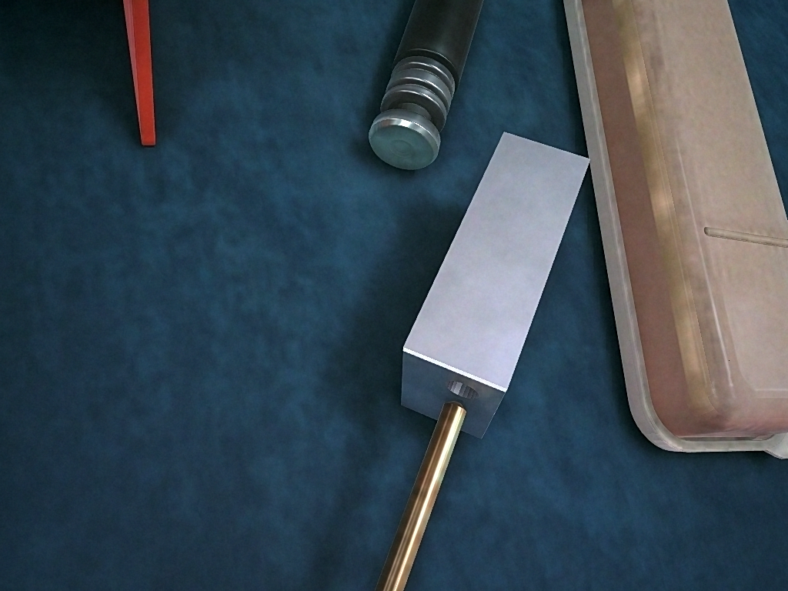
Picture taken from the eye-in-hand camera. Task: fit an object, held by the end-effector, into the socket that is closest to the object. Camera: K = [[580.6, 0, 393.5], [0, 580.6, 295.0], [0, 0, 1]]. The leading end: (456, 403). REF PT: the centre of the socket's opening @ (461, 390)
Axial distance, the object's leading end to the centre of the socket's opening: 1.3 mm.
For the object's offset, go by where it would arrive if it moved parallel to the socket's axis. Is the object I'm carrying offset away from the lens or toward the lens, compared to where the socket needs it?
It's offset away from the lens.
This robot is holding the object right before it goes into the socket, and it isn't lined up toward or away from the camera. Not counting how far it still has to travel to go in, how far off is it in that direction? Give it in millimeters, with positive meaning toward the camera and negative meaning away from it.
-3.5 mm
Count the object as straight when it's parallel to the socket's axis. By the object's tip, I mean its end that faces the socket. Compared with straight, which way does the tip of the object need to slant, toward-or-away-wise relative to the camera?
Away from the camera
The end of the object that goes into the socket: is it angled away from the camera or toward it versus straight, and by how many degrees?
Toward the camera, 4°
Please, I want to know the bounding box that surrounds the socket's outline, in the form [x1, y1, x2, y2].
[445, 380, 478, 399]
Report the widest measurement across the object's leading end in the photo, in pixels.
24 px
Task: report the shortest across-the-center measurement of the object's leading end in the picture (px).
6 px
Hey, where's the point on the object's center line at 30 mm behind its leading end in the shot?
(394, 575)
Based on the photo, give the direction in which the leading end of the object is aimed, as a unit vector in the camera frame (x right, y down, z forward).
[0.37, -0.84, 0.39]
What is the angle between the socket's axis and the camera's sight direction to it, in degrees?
70 deg
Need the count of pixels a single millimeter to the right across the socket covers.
5.8
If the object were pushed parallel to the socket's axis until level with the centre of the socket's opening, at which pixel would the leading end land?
(459, 396)
